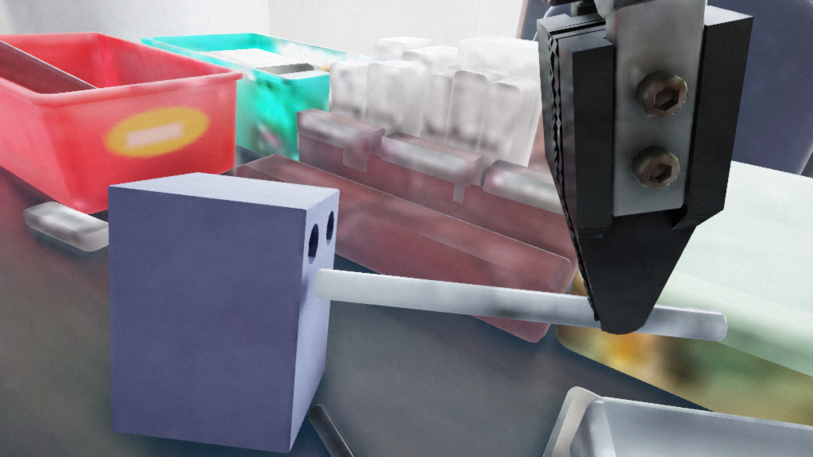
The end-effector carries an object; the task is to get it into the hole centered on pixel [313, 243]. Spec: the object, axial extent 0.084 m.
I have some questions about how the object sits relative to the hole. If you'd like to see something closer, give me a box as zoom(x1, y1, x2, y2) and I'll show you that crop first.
zoom(270, 140, 520, 390)
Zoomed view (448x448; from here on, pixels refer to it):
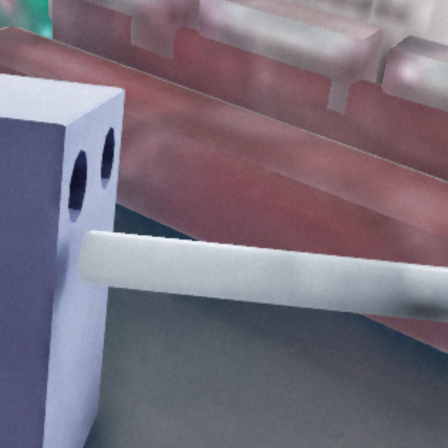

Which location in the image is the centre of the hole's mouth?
(78, 186)

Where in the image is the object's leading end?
(83, 256)

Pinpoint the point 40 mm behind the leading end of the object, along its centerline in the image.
(421, 292)

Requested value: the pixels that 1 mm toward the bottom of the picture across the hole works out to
8.2

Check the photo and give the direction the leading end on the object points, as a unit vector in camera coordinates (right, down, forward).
[-0.99, -0.10, 0.02]

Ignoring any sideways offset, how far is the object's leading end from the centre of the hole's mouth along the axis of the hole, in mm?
2.3 mm

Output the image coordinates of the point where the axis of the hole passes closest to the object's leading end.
(96, 188)

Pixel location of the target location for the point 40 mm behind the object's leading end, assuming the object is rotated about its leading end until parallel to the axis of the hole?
(420, 296)

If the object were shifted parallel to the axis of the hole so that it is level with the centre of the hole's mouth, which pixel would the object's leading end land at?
(64, 253)

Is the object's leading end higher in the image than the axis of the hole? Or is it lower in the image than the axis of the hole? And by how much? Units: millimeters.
Lower, 8.2 mm

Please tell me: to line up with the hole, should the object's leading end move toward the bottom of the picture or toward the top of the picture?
Up

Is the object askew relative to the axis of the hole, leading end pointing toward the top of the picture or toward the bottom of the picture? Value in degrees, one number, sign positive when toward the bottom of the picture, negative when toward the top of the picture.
+0.8

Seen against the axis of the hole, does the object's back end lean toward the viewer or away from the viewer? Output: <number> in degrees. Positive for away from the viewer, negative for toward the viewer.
-0.5

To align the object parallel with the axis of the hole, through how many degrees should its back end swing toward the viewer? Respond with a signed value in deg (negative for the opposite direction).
-0.5

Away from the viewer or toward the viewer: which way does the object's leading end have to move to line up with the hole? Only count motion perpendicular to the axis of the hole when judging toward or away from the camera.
Away

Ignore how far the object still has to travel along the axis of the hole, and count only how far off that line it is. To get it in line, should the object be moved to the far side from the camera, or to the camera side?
To the far side from the camera, 2.4 mm.
